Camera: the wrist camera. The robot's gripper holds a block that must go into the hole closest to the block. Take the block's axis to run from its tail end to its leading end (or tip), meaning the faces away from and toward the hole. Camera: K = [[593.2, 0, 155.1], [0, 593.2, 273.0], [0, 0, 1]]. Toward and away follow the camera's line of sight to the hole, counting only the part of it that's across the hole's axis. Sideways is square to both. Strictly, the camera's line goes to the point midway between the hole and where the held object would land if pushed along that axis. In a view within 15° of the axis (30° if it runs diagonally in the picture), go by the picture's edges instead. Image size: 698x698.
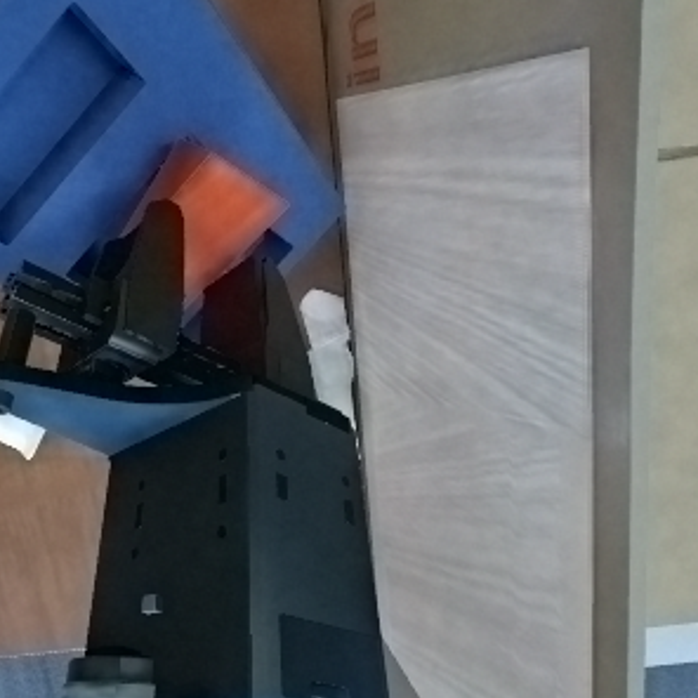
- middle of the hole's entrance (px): (153, 227)
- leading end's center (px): (167, 240)
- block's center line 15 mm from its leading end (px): (182, 255)
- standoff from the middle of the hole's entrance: 8 mm
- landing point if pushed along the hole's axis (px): (153, 227)
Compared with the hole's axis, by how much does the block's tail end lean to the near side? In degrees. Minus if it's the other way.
+22
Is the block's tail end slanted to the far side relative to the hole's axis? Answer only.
no
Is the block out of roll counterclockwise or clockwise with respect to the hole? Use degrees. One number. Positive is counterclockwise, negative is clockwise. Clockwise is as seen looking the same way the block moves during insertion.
+10
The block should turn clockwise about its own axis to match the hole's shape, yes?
yes
